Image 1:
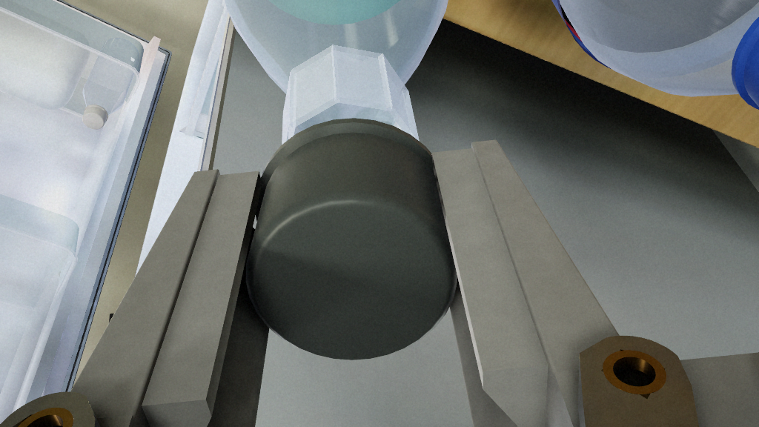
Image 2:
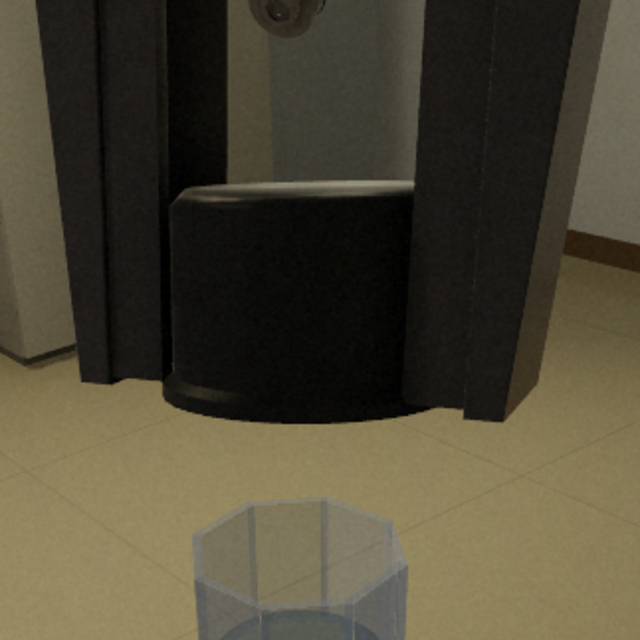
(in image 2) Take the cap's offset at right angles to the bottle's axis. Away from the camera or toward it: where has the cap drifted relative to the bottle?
Away from it

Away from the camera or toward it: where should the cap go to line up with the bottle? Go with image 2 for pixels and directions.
Toward it

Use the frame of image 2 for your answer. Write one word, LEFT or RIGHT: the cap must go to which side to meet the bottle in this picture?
LEFT

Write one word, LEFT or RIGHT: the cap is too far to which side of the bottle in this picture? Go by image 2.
RIGHT

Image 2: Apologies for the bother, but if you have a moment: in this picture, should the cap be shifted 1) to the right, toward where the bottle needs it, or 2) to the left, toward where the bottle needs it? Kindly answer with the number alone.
2

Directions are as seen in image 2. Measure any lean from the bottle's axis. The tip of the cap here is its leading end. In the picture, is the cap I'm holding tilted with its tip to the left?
Yes

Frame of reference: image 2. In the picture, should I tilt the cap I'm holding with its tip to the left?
No

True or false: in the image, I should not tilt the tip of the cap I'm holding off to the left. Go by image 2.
True

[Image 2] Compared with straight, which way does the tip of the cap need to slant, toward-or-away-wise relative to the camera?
Away from the camera

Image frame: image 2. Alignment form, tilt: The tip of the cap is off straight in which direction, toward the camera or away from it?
The tip is off straight by 12° toward the camera.

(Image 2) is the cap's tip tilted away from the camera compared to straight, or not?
no
